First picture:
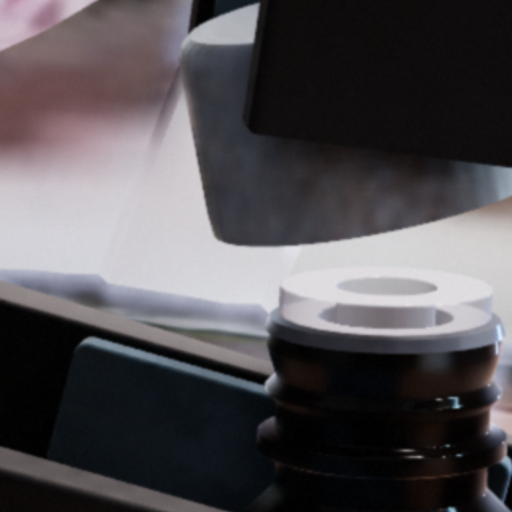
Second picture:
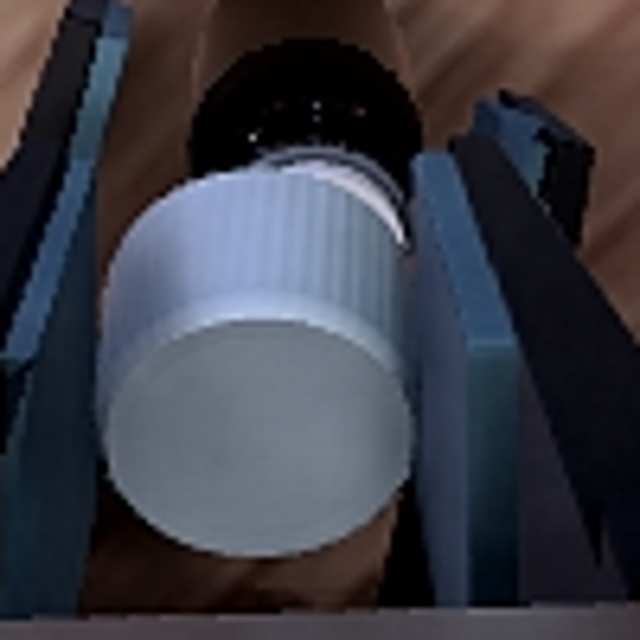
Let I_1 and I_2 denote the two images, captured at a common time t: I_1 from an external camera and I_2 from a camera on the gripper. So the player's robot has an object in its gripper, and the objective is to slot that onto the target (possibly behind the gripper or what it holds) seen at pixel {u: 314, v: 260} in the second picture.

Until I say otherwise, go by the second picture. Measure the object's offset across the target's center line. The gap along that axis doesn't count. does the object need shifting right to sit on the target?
yes

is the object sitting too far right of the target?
no

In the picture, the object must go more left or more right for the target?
More right

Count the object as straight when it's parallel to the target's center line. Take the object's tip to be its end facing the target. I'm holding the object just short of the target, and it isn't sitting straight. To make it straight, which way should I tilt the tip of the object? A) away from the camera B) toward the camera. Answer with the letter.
A

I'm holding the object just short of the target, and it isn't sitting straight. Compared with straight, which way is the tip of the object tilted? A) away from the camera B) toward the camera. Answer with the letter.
B
